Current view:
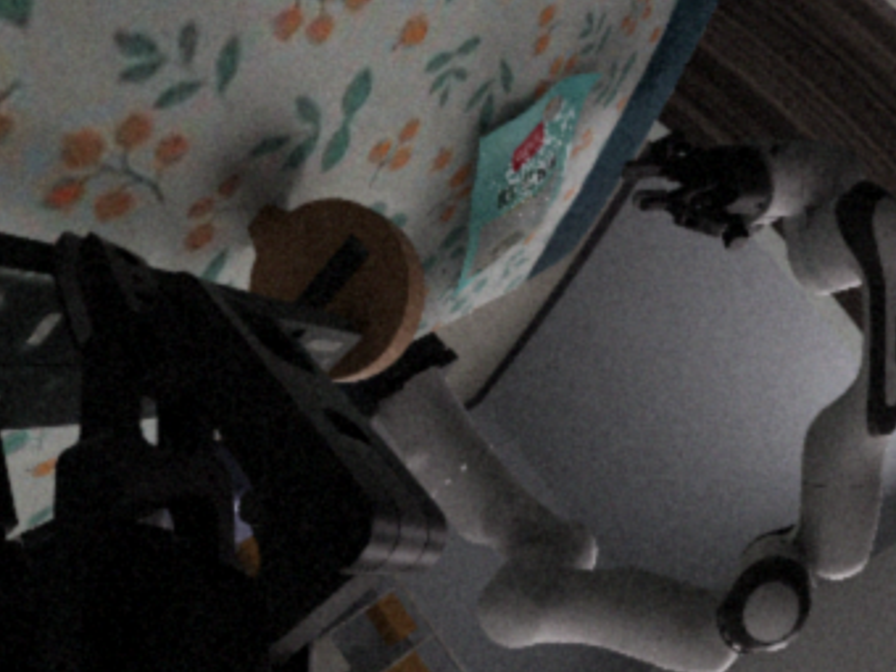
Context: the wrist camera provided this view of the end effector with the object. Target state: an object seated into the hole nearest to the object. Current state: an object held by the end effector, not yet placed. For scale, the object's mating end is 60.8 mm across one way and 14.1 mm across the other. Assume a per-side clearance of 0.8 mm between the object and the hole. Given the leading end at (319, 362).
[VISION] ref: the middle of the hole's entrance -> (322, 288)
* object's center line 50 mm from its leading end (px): (283, 360)
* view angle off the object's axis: 21°
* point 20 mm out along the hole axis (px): (305, 284)
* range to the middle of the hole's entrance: 36.8 cm
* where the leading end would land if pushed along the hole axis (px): (323, 362)
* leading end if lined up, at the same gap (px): (318, 287)
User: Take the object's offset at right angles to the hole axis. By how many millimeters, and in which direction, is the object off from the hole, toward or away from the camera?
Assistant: 7 mm toward the camera
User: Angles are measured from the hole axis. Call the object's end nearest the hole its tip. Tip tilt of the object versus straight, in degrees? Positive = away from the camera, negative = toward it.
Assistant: +8°
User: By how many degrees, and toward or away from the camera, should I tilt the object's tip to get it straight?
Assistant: 8 degrees, toward the camera.
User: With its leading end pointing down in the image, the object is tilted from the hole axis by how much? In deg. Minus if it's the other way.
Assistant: +1
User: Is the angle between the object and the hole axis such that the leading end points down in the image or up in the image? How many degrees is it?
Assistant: down, 1°
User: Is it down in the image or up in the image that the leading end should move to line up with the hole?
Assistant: up
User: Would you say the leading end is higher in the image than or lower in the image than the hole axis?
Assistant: lower
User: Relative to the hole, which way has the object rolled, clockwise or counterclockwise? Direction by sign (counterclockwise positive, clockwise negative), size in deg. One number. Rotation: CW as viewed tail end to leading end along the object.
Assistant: -2
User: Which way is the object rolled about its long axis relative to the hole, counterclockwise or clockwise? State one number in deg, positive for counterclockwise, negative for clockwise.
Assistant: -2
